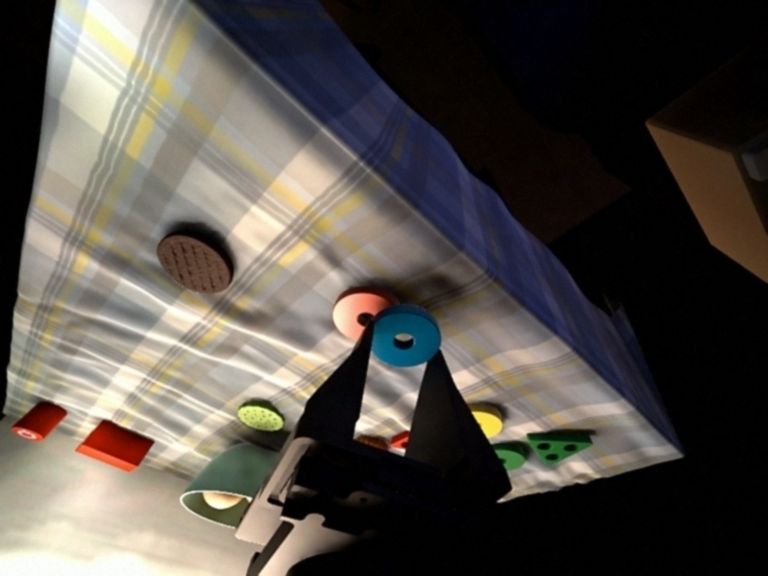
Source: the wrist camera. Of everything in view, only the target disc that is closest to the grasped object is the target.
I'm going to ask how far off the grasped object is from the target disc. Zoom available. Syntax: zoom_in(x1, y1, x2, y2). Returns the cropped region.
zoom_in(300, 190, 550, 440)
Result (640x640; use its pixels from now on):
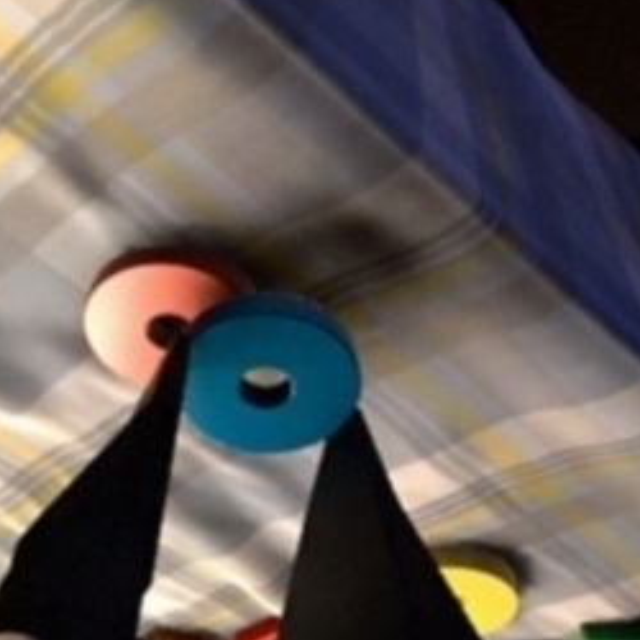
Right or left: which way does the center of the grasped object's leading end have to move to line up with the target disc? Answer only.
left
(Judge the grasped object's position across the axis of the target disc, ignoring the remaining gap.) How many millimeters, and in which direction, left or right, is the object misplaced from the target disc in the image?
24.2 mm, right
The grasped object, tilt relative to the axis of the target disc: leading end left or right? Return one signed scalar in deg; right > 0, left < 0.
-2
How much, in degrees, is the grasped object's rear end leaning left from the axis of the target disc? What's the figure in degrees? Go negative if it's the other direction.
-2
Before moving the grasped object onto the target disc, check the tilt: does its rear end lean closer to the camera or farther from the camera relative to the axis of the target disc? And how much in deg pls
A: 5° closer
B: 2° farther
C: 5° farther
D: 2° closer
A
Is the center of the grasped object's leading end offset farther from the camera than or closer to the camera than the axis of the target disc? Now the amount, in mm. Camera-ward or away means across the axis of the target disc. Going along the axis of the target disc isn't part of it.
0.6 mm farther
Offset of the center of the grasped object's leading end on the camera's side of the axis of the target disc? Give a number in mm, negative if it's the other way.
-0.6
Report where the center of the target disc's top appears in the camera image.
(171, 332)
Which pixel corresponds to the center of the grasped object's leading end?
(265, 365)
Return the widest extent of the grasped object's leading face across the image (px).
185
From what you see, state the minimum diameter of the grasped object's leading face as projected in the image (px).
139
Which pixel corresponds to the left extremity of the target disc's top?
(81, 320)
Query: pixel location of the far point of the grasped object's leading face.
(254, 430)
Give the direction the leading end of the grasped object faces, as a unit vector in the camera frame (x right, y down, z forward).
[0.06, -0.55, 0.83]
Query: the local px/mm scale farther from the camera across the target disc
2.9
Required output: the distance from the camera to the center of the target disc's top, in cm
20.1 cm
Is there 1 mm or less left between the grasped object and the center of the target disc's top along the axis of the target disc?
no
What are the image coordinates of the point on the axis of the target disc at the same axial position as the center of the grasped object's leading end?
(167, 350)
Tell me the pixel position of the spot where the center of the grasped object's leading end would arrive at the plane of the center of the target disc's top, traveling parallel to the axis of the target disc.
(266, 347)
